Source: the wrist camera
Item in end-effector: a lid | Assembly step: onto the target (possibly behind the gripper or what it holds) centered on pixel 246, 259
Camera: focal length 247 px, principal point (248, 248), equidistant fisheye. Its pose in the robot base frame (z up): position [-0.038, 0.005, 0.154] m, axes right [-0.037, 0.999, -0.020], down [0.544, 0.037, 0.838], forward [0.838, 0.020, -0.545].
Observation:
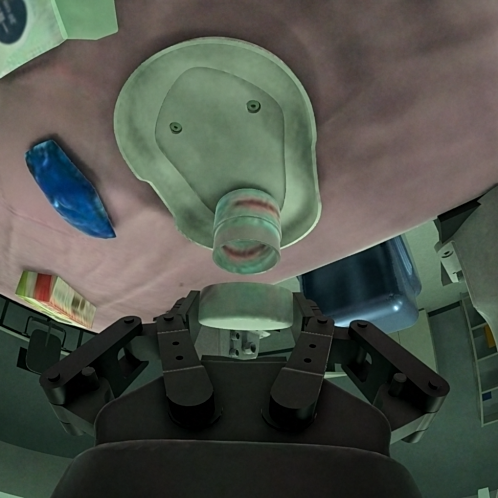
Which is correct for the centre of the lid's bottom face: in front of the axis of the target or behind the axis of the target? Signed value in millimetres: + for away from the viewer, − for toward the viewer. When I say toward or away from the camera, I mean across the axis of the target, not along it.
-1.9

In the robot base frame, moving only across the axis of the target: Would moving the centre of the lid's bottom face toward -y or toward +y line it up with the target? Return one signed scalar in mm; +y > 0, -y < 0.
-0.7

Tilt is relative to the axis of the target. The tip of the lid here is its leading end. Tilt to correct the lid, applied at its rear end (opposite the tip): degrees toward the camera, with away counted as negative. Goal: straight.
9°

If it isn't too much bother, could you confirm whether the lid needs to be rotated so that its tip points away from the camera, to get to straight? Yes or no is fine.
Yes

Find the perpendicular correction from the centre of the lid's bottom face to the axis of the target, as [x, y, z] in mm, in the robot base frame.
[1.9, -0.7, 0.0]

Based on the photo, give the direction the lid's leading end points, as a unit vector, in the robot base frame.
[-0.15, 0.00, -0.99]

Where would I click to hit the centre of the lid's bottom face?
(246, 294)

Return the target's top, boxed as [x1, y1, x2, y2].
[212, 239, 280, 275]

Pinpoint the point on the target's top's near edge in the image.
(246, 239)

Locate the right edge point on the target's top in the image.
(280, 260)

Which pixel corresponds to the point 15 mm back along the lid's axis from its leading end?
(245, 319)

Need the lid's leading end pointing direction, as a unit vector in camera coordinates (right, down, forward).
[0.03, -0.91, 0.41]

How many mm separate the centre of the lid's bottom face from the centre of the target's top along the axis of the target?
25.9 mm
